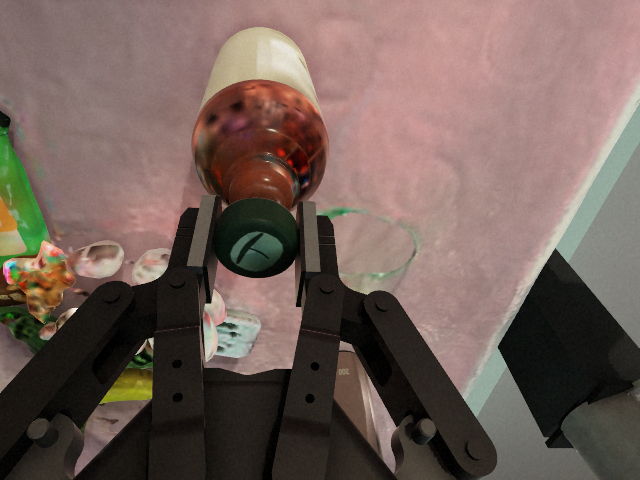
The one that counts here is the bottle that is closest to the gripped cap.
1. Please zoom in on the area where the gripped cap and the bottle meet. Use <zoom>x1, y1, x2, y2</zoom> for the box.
<zoom>190, 150, 330, 290</zoom>
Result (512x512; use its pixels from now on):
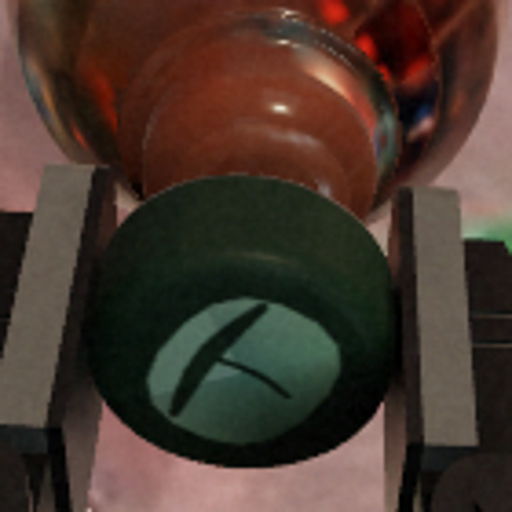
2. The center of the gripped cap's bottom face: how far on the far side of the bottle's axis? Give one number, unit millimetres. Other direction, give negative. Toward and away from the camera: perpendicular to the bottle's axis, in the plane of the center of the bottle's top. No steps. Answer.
5.1
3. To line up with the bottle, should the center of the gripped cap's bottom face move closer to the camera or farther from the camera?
Closer
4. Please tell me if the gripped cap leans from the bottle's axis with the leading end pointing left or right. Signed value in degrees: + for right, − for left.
1
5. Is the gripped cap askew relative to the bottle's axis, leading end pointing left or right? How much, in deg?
Right, 1°
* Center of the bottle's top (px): (258, 207)
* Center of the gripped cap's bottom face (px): (250, 280)
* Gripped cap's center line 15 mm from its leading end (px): (245, 372)
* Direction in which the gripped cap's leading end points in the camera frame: [-0.07, -0.63, 0.77]
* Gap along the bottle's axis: 6.8 mm
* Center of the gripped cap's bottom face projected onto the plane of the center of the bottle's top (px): (252, 245)
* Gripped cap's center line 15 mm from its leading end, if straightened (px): (247, 367)
